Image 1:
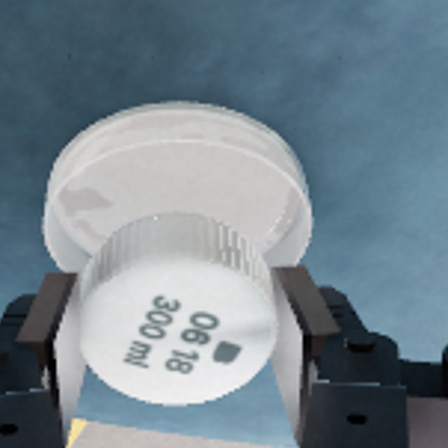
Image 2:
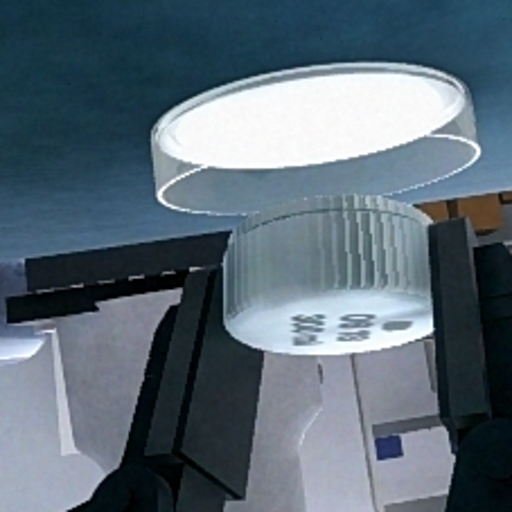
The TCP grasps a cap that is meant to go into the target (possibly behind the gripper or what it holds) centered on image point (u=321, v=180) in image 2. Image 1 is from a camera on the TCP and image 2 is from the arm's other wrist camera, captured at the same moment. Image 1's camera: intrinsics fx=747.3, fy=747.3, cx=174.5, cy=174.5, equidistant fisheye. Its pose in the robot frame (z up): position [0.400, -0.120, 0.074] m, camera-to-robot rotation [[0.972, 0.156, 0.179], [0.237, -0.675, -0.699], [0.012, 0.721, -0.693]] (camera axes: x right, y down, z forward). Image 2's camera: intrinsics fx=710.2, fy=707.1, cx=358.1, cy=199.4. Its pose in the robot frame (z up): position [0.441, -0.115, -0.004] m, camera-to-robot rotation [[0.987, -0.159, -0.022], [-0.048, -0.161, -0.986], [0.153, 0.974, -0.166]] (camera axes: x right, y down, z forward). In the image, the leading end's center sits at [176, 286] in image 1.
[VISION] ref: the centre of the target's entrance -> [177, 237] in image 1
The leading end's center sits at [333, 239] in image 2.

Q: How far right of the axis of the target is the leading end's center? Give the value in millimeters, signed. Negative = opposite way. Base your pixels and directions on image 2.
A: 0

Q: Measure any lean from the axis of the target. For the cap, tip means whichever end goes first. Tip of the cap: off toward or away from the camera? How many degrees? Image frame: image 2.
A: Away, 16.3°

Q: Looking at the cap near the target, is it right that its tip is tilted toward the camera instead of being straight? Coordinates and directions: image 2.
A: No
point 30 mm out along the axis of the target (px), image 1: [180, 354]
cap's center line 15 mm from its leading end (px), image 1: [177, 331]
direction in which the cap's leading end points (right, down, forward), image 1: [-0.02, -0.49, 0.87]
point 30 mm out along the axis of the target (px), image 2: [345, 340]
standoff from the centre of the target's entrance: 11 mm
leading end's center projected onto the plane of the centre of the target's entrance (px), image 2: [324, 183]
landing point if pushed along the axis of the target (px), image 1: [175, 246]
